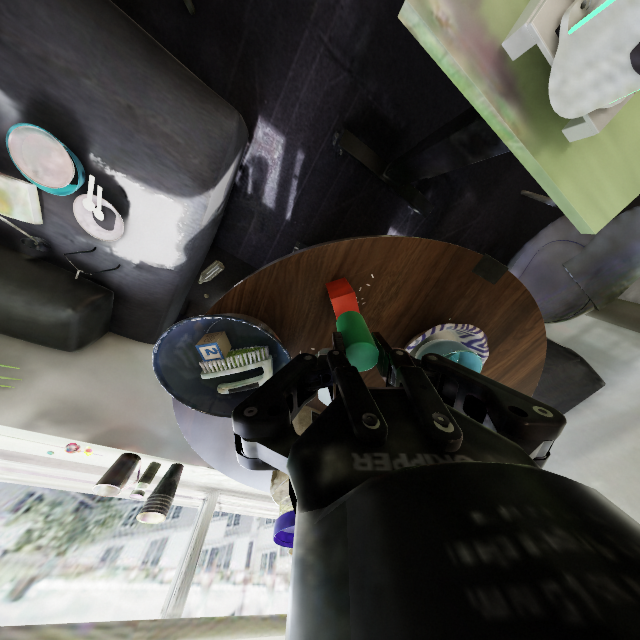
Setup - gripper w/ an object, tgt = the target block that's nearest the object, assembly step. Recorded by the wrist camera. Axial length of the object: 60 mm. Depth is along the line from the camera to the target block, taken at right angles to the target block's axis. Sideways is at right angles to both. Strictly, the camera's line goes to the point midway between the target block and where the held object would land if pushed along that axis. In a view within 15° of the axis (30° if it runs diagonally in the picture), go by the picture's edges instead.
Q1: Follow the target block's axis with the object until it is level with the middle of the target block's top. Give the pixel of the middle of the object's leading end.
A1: (344, 311)

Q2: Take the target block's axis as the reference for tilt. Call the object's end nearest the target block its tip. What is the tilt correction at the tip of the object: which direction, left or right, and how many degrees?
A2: Left, 3°

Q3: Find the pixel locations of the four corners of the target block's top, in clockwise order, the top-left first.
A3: (330, 299), (354, 291), (360, 313), (337, 320)

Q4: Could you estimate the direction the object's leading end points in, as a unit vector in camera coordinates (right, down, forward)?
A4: [0.00, -0.45, 0.89]

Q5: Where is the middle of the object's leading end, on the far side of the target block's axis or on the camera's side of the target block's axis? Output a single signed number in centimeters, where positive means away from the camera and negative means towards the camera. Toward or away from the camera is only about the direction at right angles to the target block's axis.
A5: 0.50

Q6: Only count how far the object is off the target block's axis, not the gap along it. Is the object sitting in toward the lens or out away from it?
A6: out

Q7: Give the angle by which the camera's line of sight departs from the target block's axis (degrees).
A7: 27

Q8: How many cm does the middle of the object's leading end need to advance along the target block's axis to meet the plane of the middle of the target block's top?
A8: Can't tell exactly at this size: probably 1.20 to 3.50 cm. A closer look would help.

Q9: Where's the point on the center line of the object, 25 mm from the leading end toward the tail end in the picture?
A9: (353, 335)

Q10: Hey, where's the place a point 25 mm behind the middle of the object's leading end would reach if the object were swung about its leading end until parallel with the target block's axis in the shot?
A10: (355, 335)

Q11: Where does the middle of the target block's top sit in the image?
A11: (345, 306)

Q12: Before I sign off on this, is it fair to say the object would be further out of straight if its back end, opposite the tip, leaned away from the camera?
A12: No

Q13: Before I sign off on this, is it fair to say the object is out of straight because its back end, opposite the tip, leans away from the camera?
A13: No

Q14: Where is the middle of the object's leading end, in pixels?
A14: (350, 322)
